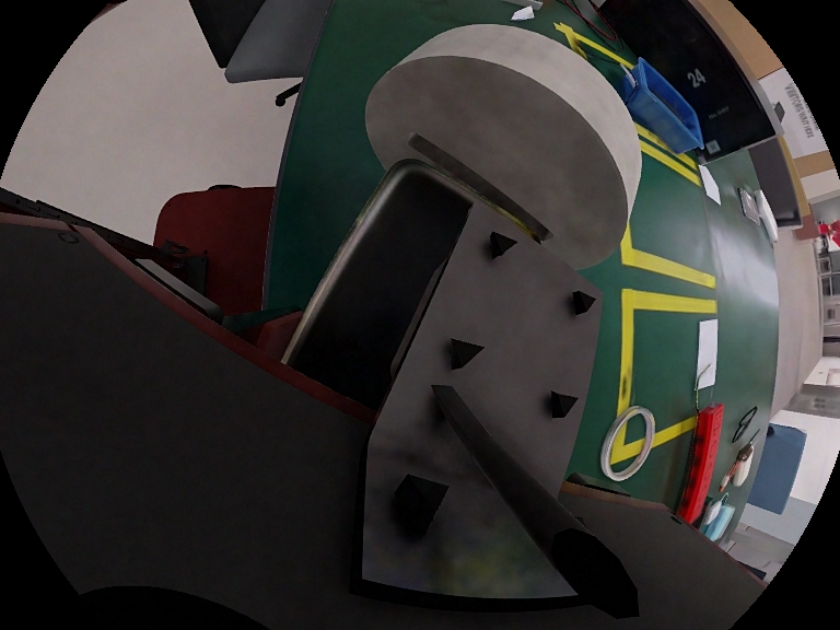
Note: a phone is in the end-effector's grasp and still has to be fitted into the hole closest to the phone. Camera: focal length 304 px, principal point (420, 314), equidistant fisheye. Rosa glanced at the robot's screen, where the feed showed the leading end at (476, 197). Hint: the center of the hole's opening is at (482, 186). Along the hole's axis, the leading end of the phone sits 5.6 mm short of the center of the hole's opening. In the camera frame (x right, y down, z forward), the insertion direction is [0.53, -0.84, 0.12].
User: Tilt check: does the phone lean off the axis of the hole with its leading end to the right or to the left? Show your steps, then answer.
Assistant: Leading end at (476, 197)
50 mm back along its center line: (431, 285)
If it were straight, that would be at (422, 280)
The difference has a component of 10.5 px to the right
At about 2.29 px/mm, that's 10.5 / 2.29 = 4.6 mm
Its rear end leans asin(4.6 / 50) = 5° that way, so its leading end points to the left
Answer: left
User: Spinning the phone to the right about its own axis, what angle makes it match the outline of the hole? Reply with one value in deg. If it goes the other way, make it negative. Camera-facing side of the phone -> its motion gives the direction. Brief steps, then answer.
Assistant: Across its leading end, its midline runs from (412, 159) to (534, 235)
Matched to the hole, that would run from (412, 159) to (535, 235)
So it's rolled about 0°
Answer: 0
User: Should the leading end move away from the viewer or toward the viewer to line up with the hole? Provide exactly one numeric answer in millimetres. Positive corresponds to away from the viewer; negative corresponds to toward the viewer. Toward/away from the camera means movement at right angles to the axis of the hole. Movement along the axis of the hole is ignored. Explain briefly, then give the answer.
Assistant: Leading end at (476, 197), hole at (482, 186)
Gap along the axis ≈ 5.6 mm
Pushed straight in, it lands at (481, 189)
Its miss has a component of 2.5 px away from the viewer
Scale that way ≈ 1.08 px/mm
Offset = 2.5 / 1.08 = 2.3 mm
Answer: -2.3
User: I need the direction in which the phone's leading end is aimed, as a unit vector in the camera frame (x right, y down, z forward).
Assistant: [0.45, -0.89, 0.13]
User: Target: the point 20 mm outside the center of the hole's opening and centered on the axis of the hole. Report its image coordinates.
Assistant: (463, 216)
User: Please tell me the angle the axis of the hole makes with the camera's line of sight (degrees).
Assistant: 57
